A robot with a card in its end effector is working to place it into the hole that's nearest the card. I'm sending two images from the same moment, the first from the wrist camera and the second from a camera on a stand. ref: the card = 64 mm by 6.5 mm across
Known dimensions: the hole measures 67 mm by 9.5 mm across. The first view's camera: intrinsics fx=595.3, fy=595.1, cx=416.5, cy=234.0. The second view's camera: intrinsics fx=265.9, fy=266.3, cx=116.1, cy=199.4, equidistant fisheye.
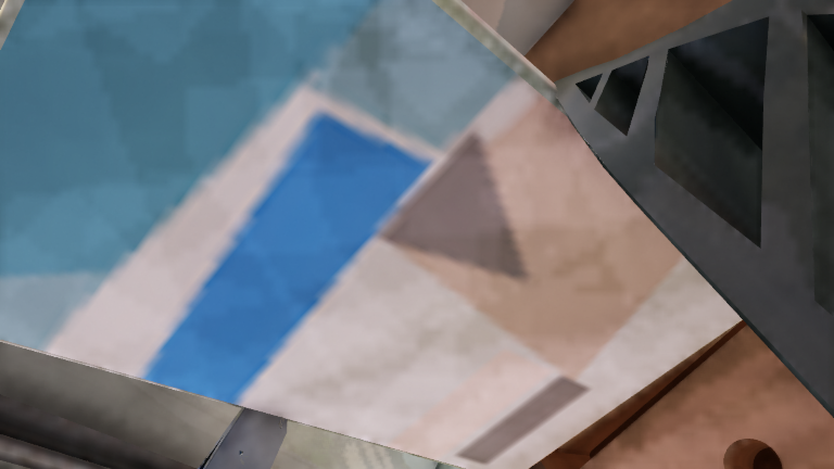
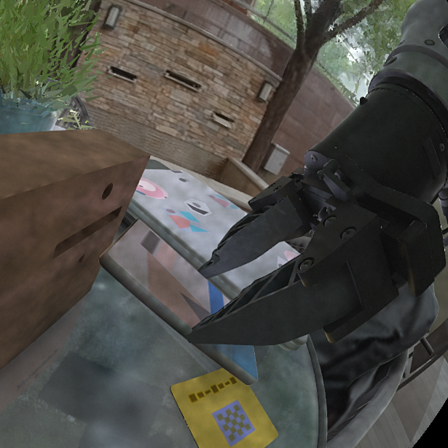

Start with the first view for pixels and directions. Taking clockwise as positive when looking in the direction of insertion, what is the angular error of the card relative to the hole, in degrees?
8°
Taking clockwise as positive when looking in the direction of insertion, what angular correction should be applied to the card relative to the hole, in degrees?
-8°
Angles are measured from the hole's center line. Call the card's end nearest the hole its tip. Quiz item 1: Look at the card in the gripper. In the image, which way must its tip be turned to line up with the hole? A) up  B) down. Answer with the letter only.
A
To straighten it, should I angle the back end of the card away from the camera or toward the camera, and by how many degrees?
Toward the camera, 15 degrees
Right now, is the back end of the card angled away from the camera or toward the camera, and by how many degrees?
Away from the camera, 15 degrees
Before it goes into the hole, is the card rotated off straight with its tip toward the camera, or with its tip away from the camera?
It's rotated with its tip toward the camera.
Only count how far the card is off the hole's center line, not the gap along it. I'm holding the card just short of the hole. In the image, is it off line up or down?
down
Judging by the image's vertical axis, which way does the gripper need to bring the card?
Up
